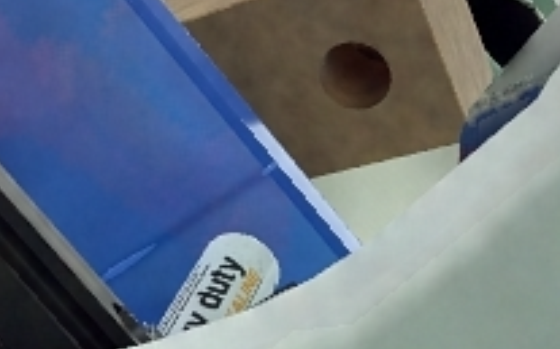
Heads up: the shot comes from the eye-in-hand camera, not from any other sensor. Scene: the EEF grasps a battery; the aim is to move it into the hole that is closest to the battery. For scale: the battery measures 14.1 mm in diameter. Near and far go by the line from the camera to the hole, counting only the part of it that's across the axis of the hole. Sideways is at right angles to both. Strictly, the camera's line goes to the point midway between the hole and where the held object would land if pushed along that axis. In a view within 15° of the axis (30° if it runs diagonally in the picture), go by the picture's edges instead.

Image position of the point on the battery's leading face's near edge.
[258, 237]
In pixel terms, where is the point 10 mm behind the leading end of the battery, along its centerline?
[224, 298]
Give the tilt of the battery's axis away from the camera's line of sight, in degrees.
42 degrees
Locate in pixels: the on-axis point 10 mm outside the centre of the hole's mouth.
[344, 93]
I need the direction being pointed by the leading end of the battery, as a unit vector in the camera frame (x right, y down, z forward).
[0.37, -0.47, 0.80]
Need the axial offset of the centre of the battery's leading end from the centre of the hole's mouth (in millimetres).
70.2 mm
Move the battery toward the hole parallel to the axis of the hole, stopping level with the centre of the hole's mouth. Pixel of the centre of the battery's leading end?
[337, 103]
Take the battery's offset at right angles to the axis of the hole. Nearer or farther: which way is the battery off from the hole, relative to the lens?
Farther
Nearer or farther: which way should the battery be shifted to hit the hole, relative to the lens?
Nearer
